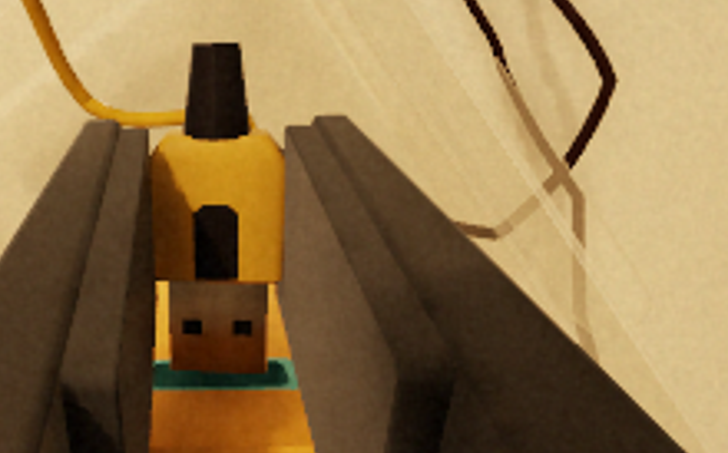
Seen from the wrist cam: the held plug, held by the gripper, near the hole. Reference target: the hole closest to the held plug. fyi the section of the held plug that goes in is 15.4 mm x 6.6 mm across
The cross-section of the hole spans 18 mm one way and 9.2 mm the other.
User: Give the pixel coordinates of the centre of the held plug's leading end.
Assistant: (218, 363)
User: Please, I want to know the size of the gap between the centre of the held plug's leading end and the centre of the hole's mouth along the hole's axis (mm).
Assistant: 2.6 mm
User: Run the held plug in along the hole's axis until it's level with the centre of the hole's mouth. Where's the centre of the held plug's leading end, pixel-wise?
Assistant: (219, 383)
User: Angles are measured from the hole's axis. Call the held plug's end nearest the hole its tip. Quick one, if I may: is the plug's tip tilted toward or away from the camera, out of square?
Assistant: Away
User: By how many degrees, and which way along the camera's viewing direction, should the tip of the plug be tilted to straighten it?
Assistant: 10° toward the camera
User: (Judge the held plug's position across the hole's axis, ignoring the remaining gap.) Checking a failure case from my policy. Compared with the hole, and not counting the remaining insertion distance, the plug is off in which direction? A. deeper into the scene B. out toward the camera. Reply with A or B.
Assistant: B
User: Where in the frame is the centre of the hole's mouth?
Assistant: (219, 373)
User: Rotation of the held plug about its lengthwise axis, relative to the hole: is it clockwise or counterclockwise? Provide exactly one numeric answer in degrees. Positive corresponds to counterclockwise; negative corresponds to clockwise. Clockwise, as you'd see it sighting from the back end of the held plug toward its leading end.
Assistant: -6
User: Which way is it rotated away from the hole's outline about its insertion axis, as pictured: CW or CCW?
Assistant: CW
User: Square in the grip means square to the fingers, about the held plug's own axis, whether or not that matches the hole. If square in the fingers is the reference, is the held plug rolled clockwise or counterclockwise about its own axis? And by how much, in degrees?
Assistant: Clockwise, 6°
